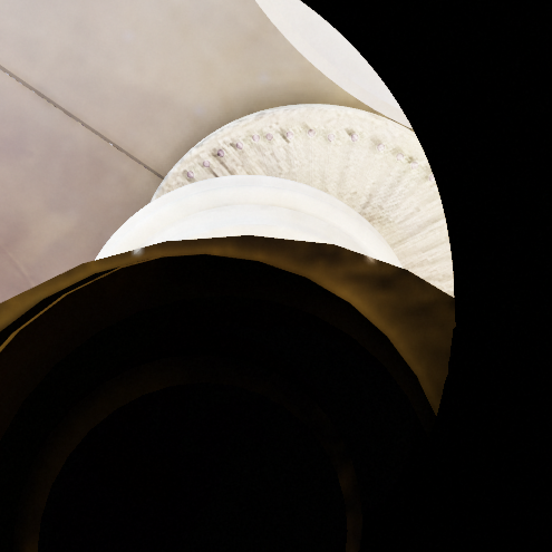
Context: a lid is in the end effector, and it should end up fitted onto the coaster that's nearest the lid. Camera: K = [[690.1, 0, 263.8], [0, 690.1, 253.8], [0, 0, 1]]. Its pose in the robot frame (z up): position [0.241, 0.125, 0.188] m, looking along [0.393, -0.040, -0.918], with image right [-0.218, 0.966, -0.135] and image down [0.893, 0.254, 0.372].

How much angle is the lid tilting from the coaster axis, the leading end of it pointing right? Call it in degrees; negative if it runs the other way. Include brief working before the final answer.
Leading end at (247, 347)
10 mm back along its center line: (248, 363)
If it were straight, that would be at (241, 367)
The difference has a component of 6.5 px right
At about 4.02 px/mm, that's 6.5 / 4.02 = 1.6 mm
Its back end leans asin(1.6 / 10) = 9° that way, so its leading end points left
Answer: -9
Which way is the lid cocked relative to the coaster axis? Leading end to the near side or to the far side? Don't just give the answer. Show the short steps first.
Leading end at (247, 347)
10 mm back along its center line: (248, 363)
If it were straight, that would be at (241, 367)
The difference has a component of 4.9 px to the near side
At about 3.44 px/mm, that's 4.9 / 3.44 = 1.4 mm
Its back end leans asin(1.4 / 10) = 8° that way, so its leading end points to the far side
Answer: Far side
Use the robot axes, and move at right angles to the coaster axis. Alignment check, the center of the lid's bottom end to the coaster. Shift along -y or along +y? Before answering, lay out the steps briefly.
Move right ≈ 12.8 mm, along [-0.01, 1.00, 0.00]
Move to the far side ≈ -9.4 mm, along [1.00, 0.01, 0.00]
y: 12.8 × 1.0 + -9.4 × 0.01 = 12.7 mm
Answer: +y
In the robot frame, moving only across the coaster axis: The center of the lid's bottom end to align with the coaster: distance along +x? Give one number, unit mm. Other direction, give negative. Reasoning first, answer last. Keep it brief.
Move right ≈ 12.8 mm, along [-0.01, 1.00, 0.00]
Move to the far side ≈ -9.4 mm, along [1.00, 0.01, 0.00]
x: 12.8 × -0.01 + -9.4 × 1.0 = -9.5 mm
Answer: -9.5
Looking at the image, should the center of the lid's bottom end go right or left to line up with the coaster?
Right
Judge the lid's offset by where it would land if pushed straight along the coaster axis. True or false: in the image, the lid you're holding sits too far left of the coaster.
True
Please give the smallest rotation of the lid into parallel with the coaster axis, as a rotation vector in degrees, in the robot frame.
[9, 8, 0]
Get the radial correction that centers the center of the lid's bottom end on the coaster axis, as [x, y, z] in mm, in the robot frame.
[-9.6, 12.7, 0.0]
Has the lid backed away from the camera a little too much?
Yes
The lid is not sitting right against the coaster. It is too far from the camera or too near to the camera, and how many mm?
Too far from the camera, by 9.4 mm.
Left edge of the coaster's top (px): (134, 246)
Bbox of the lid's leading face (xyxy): [72, 175, 417, 497]
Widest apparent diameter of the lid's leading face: 345 px
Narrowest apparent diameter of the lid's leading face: 321 px
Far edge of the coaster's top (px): (271, 435)
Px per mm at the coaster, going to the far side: 3.2
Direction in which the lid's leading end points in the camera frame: [-0.05, -0.27, 0.96]
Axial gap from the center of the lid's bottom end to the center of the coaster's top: 23.0 mm
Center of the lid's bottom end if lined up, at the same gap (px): (303, 328)
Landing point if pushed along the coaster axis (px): (260, 308)
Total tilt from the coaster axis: 12°
